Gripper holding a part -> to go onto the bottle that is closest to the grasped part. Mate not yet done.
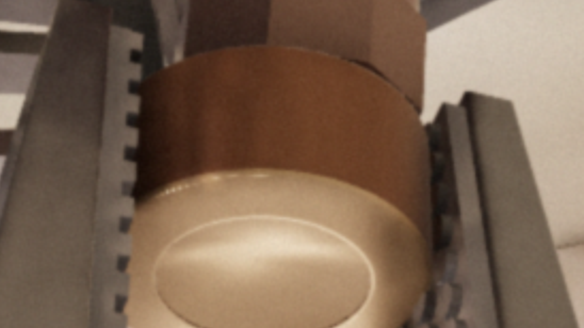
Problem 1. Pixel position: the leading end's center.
(267, 147)
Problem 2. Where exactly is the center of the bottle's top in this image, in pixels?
(291, 116)
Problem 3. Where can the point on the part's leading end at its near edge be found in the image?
(275, 41)
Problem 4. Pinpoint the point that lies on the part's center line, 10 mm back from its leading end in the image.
(264, 238)
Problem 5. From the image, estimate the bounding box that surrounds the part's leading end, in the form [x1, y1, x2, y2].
[105, 41, 428, 241]
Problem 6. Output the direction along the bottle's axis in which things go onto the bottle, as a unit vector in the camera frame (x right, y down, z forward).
[0.05, -0.81, 0.58]
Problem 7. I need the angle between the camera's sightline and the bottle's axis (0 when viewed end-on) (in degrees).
59°
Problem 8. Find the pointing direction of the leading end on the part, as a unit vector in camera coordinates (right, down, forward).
[-0.01, -0.72, 0.69]
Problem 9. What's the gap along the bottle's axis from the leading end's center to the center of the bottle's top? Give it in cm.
0.3 cm
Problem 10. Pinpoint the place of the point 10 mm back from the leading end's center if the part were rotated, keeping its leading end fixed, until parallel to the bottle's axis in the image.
(258, 246)
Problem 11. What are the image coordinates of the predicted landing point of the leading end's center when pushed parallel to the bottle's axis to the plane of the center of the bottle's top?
(270, 115)
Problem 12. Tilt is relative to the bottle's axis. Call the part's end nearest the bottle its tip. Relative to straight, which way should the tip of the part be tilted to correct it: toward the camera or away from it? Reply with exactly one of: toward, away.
toward
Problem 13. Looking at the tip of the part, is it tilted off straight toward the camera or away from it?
Away
